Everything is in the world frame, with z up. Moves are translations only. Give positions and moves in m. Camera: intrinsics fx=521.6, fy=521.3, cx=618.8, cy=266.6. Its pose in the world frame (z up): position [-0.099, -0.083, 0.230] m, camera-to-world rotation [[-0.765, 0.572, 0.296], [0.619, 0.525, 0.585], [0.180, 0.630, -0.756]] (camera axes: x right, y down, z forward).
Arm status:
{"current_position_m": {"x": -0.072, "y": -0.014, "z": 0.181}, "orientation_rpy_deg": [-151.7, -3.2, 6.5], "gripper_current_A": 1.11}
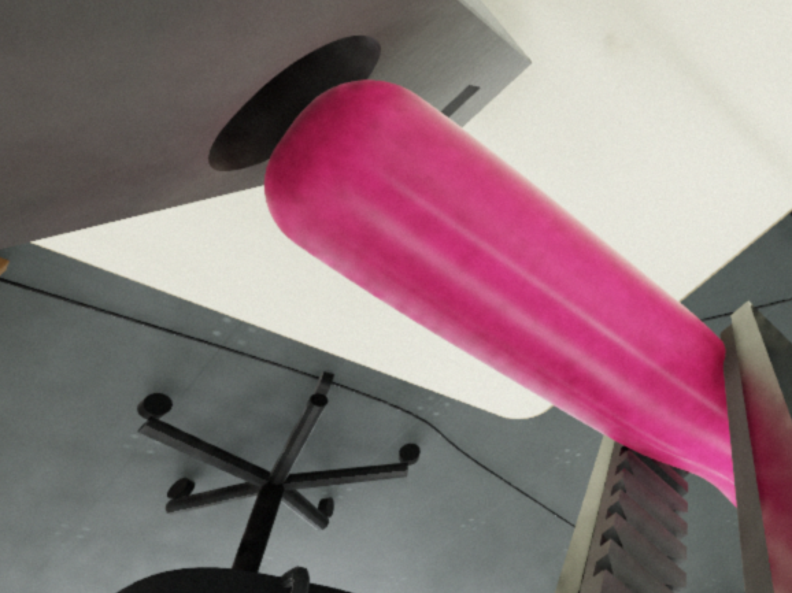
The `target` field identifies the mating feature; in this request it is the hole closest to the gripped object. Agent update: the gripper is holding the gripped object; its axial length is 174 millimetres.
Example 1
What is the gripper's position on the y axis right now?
-0.014
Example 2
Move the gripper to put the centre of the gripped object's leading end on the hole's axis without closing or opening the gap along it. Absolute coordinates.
{"x": -0.072, "y": -0.013, "z": 0.178}
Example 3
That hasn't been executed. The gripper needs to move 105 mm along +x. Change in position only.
{"x": 0.105, "y": 0.000, "z": 0.000}
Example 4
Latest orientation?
[-151.7, -3.2, 6.5]
